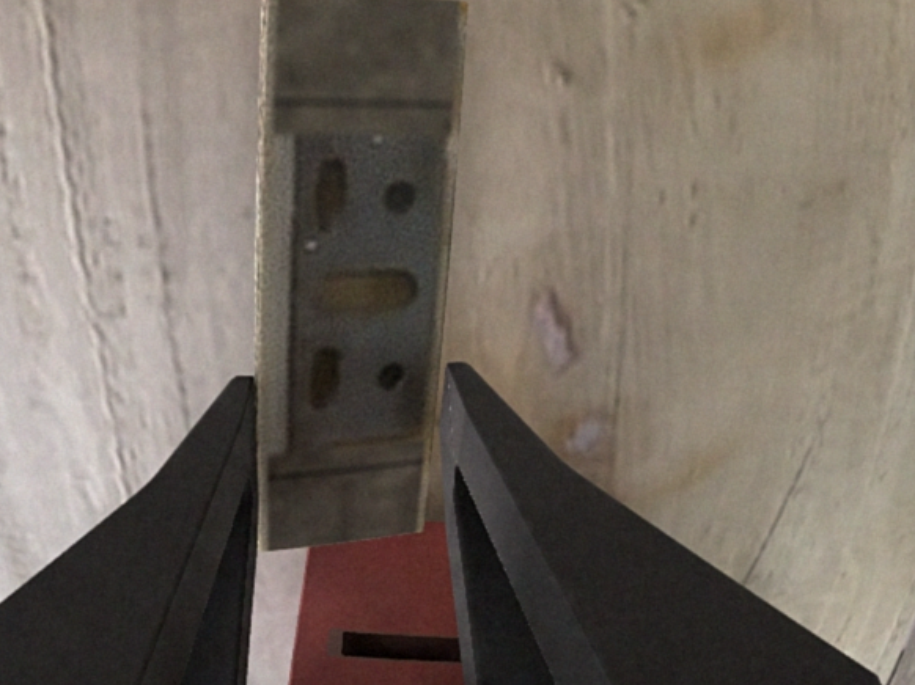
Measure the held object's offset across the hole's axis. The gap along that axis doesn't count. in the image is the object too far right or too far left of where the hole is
too far left
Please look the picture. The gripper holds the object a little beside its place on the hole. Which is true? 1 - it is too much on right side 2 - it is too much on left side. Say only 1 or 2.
2
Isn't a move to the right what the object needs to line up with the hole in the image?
Yes
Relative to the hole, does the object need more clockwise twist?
Yes.
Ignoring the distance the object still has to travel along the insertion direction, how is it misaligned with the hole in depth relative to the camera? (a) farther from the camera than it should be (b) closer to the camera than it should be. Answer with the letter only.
a
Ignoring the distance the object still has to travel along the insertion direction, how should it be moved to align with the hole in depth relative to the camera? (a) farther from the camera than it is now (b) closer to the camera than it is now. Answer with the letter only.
b
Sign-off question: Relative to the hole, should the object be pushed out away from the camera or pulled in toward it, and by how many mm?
In toward the camera, 7.2 mm
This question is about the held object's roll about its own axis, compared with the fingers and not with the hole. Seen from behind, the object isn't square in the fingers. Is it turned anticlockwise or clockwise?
anticlockwise
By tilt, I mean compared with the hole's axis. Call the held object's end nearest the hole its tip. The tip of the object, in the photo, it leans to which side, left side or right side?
right
